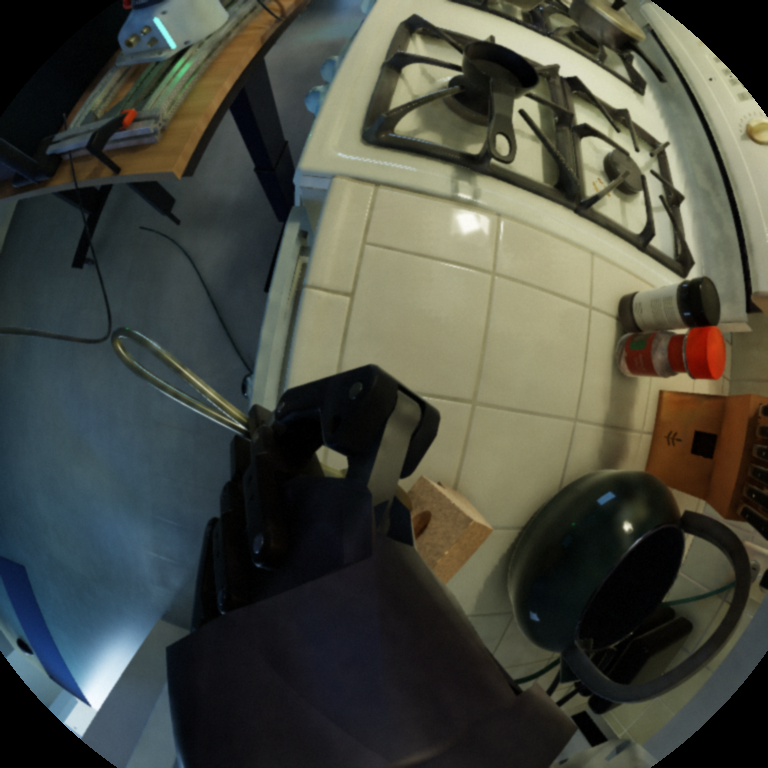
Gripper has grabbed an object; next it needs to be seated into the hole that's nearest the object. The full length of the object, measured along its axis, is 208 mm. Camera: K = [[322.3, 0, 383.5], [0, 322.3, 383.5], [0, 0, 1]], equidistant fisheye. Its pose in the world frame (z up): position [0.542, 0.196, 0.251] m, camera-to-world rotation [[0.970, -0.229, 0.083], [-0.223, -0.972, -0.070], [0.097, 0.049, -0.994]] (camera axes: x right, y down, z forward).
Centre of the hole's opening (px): (412, 530)
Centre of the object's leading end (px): (409, 515)
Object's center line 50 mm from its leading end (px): (345, 484)
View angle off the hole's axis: 34 deg
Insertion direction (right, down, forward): [0.59, 0.52, 0.62]
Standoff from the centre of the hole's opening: 5.5 mm
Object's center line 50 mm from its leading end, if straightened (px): (359, 495)
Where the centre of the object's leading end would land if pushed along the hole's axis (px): (414, 517)
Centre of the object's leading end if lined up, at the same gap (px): (408, 528)

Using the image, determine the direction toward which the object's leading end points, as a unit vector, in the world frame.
[0.66, -0.72, -0.22]

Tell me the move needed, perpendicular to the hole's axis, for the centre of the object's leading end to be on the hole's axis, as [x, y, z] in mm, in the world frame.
[-3.1, -6.2, 5.0]

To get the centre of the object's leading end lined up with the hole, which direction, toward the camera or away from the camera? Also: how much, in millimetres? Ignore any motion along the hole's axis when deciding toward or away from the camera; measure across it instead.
Toward, 2.6 mm

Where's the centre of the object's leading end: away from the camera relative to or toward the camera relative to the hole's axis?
Away

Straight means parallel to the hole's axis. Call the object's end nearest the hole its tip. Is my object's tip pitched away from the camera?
No.

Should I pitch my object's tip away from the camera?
Yes.

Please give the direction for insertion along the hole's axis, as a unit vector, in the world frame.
[0.51, -0.68, -0.53]

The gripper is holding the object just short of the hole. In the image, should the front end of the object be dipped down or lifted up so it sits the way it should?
up

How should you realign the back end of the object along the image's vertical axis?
Tilt it down
